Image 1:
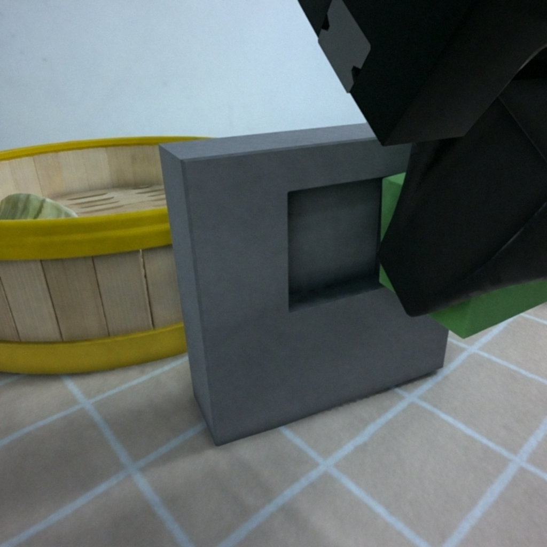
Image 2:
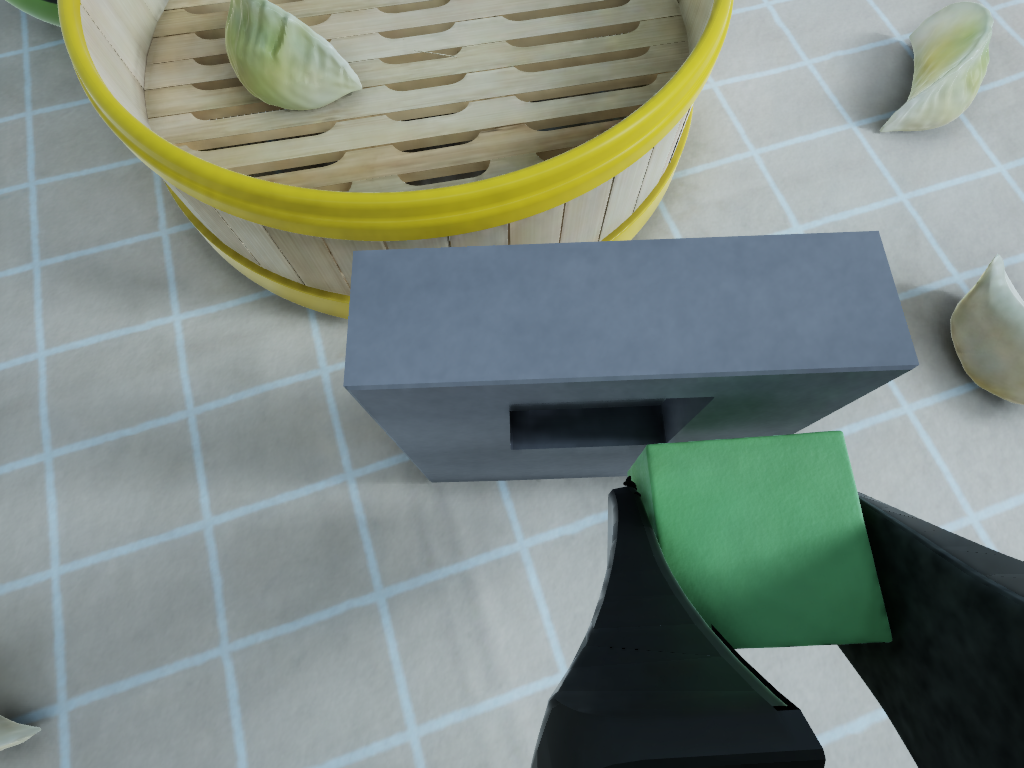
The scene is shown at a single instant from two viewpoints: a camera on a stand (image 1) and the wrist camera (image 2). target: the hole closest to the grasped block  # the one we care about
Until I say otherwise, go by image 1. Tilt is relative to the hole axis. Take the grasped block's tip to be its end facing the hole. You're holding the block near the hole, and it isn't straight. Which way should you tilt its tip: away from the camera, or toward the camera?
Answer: away
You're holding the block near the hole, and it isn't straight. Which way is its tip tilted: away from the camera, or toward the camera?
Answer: toward
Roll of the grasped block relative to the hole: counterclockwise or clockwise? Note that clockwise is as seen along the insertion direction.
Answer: Counterclockwise
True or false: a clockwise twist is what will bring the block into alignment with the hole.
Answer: True
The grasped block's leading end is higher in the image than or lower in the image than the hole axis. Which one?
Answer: Higher
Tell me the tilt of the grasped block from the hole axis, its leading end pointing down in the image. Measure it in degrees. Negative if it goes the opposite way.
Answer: -1
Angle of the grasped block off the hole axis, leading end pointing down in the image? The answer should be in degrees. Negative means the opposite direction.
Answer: -1
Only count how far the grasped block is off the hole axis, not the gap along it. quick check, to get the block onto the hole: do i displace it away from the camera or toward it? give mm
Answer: toward the camera, 16.9 mm
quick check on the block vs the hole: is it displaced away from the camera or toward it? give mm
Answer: away from the camera, 16.9 mm
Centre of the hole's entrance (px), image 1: [345, 244]
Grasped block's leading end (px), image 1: [425, 218]
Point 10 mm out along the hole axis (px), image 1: [364, 255]
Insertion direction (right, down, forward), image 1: [-0.41, -0.38, 0.83]
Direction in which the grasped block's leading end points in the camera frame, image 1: [-0.43, -0.41, 0.80]
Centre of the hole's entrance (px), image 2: [598, 427]
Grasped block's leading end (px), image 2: [718, 453]
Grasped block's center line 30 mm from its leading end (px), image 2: [745, 609]
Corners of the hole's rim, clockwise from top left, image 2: [507, 404], [716, 396], [666, 444], [510, 449]
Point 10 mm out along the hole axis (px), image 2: [602, 471]
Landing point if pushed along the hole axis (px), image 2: [712, 414]
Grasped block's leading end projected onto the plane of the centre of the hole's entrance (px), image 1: [407, 211]
